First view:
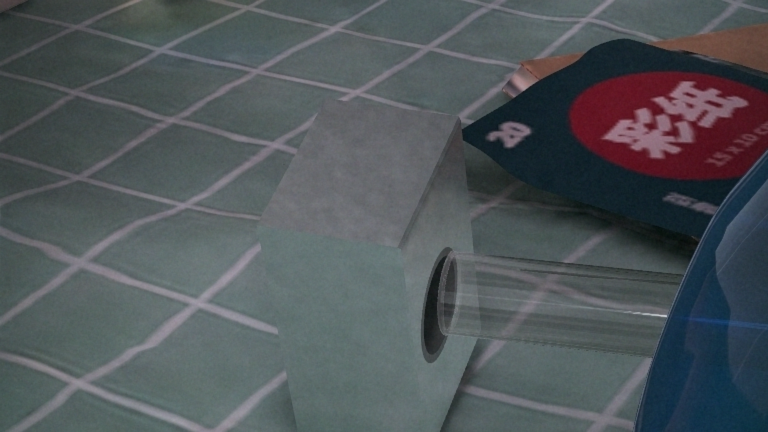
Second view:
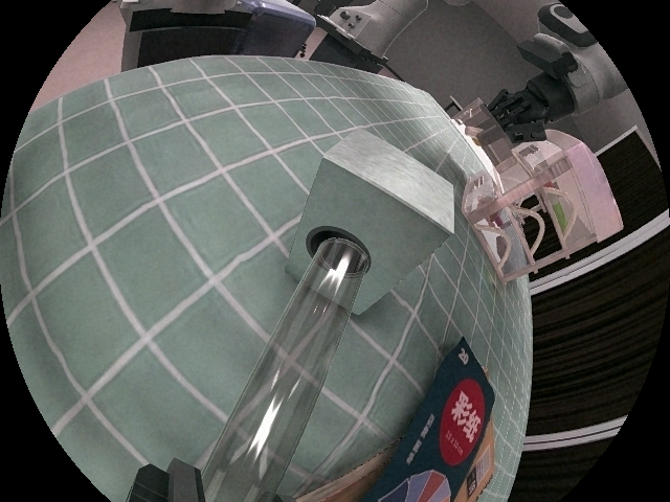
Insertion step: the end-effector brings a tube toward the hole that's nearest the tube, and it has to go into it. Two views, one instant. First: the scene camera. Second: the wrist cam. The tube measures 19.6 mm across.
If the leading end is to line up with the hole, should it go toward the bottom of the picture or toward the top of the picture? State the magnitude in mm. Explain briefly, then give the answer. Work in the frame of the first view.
Leading end at (447, 292), hole at (439, 305)
Gap along the axis ≈ 1.4 mm
Pushed straight in, it lands at (442, 291)
Its miss has a component of 13.7 px toward the top of the picture
Scale that way ≈ 4.39 px/mm
Offset = 13.7 / 4.39 = 3.1 mm
Answer: 3.1 mm down
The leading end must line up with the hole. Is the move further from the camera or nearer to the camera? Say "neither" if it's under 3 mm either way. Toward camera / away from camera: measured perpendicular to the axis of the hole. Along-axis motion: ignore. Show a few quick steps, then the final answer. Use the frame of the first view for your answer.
The first view: leading end at (447, 292), hole at (439, 305)
The second view: leading end at (343, 257), hole at (337, 254)
Let g be the gap along the axis, d the offset away from the first view's camera, and s the offset downward in the first view
s ≈ -3.1 mm
In the first view it looks 1.4 mm out along the axis: 0.96 g + 0.27 d = 1.4
In the second view it looks 2.5 mm across the axis (right is positive): 0.67 d - 0.75 s = 2.5
Solving: g = 1.4 mm, d = 0.3 mm
Answer: neither
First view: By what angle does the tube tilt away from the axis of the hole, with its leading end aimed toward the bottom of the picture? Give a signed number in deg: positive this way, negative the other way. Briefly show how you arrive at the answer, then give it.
Leading end at (447, 292)
30 mm back along its center line: (577, 306)
If it were straight, that would be at (575, 313)
The difference has a component of 7.5 px toward the top of the picture
At about 4.48 px/mm, that's 7.5 / 4.48 = 1.7 mm
Its back end leans asin(1.7 / 30) = 3° that way, so its leading end points toward the bottom of the picture
Answer: 3
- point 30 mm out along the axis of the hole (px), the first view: (567, 326)
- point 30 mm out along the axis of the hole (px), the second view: (299, 319)
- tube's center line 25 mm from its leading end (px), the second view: (317, 314)
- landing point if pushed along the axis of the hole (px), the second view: (344, 254)
